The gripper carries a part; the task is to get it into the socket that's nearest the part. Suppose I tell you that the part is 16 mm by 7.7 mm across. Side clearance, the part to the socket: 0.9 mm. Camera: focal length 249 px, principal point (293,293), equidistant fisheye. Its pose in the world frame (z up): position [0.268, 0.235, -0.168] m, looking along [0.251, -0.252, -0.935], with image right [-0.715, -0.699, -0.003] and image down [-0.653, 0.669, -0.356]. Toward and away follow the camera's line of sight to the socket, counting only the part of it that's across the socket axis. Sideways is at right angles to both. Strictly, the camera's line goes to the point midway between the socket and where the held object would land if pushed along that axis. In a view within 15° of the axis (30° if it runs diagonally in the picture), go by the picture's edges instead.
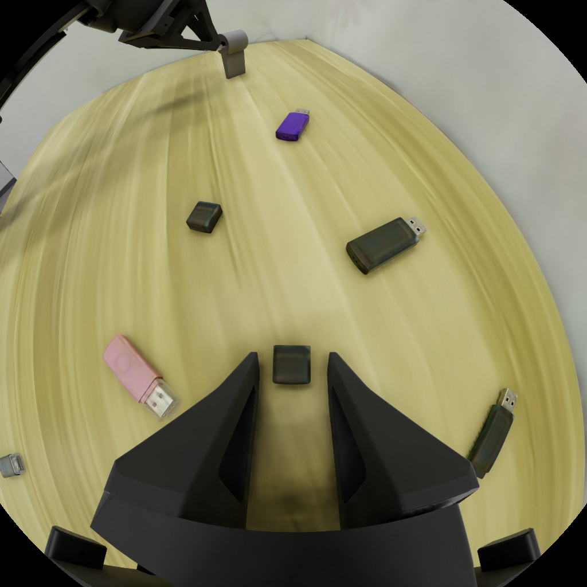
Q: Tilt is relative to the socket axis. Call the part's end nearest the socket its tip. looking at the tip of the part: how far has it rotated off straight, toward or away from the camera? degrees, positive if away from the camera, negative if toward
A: +8°
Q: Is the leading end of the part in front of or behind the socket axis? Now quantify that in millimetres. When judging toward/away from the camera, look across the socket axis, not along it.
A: Can't tell exactly from this view: probably between 5 mm in front and 5 mm behind. I'd look again from closer, or from another side.
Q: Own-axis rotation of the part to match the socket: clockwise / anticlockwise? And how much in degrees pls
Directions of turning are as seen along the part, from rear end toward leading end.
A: Can't tell exactly from this view: somewhere between 21° clockwise and 13° anticlockwise. I'd look again from closer, or from another side.
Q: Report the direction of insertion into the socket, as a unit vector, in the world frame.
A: [0.00, -1.00, 0.00]
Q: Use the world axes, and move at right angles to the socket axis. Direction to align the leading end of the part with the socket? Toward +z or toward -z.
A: +z
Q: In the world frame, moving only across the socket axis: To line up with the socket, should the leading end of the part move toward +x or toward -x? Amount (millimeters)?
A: Can't tell exactly from this view: somewhere between 8 mm -x and 2 mm +x. A closer look or another angle would help.
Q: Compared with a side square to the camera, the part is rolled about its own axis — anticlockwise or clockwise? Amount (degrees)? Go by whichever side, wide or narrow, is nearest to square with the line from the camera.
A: Can't tell exactly from this view: probably between 15° clockwise and 19° anticlockwise. A closer look or another angle would help.
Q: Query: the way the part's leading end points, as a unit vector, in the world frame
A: [0.09, -0.96, -0.26]
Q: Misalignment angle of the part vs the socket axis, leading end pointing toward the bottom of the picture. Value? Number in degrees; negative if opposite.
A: 14
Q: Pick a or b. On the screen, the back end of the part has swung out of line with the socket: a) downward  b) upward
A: b
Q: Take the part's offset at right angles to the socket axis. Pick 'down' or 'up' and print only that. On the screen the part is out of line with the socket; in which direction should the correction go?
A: up
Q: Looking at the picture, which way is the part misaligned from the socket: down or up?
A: Down
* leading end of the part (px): (218,47)
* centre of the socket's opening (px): (221,44)
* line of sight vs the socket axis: 59°
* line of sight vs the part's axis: 53°
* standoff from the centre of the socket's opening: 4 mm
